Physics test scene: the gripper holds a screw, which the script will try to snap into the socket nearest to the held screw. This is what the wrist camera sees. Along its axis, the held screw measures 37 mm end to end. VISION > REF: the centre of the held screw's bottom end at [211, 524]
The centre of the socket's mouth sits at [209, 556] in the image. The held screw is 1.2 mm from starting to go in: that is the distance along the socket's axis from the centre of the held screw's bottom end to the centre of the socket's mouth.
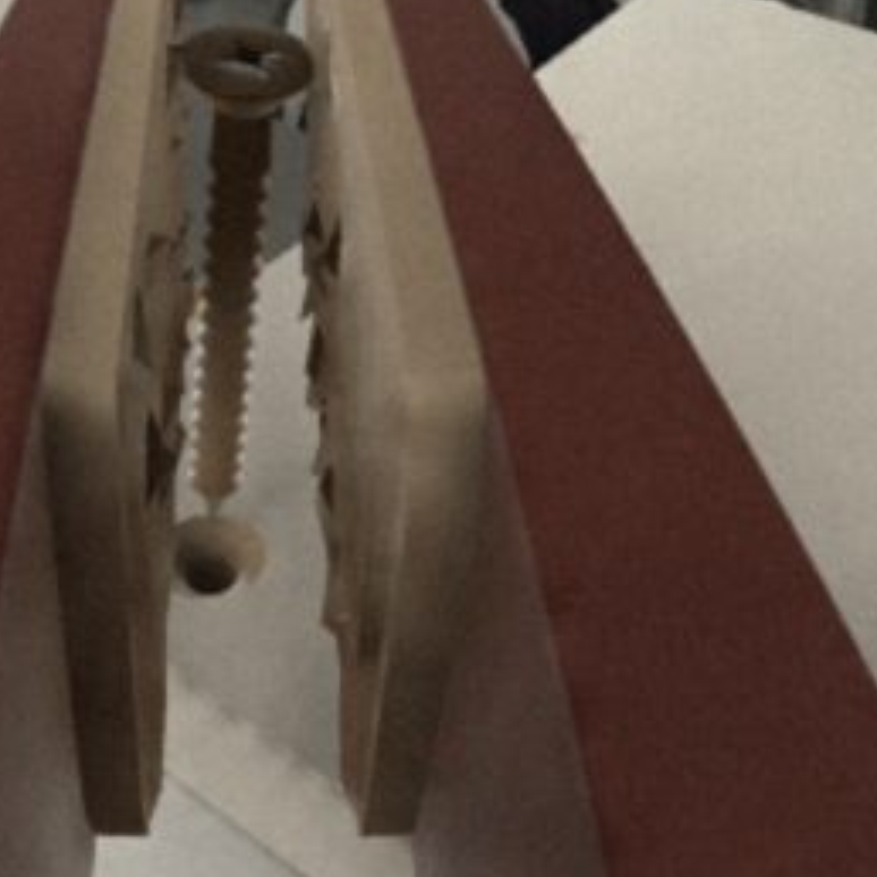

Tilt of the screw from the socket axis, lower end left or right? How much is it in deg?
6 deg left
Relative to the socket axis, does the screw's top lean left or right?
right
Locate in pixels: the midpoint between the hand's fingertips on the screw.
[245, 102]
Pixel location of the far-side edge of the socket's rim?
[206, 520]
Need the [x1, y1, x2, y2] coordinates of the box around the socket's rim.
[161, 521, 257, 592]
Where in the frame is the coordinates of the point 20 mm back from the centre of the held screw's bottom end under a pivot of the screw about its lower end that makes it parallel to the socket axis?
[191, 297]
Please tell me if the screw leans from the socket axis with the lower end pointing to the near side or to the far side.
far side
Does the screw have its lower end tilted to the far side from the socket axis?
yes
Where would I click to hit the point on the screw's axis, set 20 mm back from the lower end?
[229, 303]
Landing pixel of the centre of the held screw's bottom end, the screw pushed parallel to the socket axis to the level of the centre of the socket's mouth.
[212, 535]
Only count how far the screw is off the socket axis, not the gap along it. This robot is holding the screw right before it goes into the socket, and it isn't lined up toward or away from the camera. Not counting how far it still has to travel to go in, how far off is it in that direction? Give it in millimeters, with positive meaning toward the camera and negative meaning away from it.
-1.8 mm
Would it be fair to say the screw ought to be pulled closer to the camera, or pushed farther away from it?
pulled
